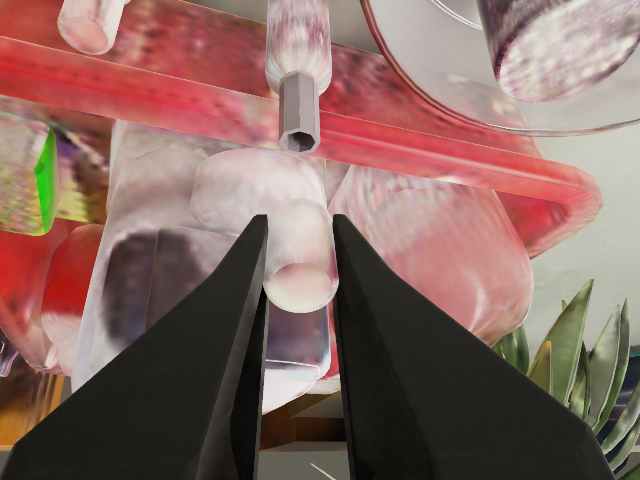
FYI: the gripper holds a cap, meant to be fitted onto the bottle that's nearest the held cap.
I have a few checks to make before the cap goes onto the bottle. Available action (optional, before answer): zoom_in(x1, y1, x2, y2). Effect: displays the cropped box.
zoom_in(120, 60, 470, 410)
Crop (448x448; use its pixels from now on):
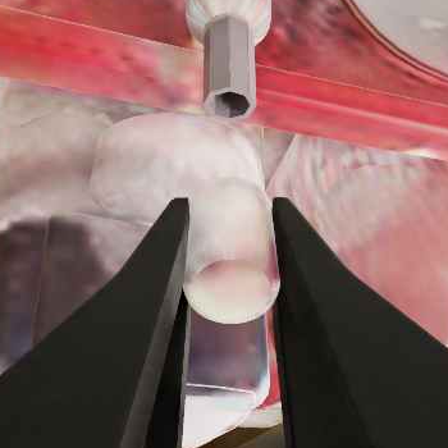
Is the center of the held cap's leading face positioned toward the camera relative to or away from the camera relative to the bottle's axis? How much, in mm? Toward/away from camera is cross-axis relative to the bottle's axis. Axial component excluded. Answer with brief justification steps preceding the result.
Leading end at (232, 209), bottle at (229, 105)
Gap along the axis ≈ 31.9 mm
Pushed straight on, it lands at (230, 91)
Its miss has a component of 14.3 px toward the camera
Scale that way ≈ 2.83 px/mm
Offset = 14.3 / 2.83 = 5.1 mm
Answer: toward, 5.1 mm
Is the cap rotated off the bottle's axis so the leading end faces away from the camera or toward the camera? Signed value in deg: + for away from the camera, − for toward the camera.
28
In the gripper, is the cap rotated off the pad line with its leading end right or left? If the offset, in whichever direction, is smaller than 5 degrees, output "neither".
neither
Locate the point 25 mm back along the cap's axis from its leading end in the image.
(231, 287)
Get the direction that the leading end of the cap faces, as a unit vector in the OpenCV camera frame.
[-0.03, -0.56, 0.83]
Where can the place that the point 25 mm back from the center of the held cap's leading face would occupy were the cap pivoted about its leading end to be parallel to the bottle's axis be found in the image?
(233, 325)
